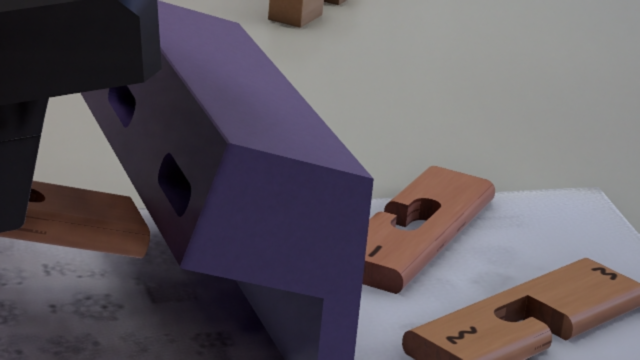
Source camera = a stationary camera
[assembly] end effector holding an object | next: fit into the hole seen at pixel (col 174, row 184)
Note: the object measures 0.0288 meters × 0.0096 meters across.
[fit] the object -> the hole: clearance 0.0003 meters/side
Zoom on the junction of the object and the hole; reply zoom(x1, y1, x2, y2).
zoom(40, 130, 270, 360)
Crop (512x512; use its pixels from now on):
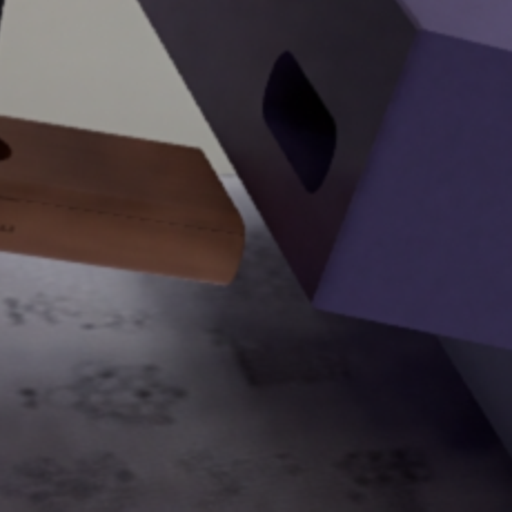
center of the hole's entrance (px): (298, 120)
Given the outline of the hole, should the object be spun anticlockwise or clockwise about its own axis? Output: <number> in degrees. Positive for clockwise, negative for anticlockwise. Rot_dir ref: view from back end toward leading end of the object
0
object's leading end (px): (211, 215)
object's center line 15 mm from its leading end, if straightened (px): (106, 192)
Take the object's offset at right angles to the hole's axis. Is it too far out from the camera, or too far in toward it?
Too far out from the camera, 19.2 mm.
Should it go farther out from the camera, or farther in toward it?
Farther in toward the camera, 19.2 mm.
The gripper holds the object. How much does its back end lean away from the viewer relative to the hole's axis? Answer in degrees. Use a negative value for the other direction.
0
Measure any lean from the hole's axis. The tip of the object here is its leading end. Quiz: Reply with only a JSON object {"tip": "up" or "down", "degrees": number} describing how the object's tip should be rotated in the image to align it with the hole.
{"tip": "down", "degrees": 3}
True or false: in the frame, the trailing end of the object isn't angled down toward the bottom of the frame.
False
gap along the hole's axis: 1.5 mm
